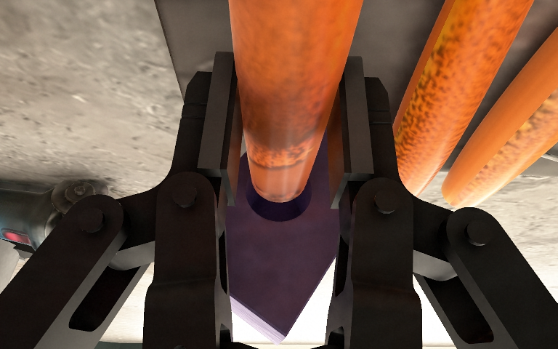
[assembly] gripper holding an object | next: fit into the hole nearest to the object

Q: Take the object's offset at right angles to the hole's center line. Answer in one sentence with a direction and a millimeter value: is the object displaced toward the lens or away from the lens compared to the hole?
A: It is displaced 4.0 mm away from the lens.
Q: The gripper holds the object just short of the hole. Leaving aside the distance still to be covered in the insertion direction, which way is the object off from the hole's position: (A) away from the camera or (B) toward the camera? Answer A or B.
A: A
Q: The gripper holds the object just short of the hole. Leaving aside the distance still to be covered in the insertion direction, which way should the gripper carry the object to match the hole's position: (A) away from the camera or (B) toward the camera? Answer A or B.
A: B
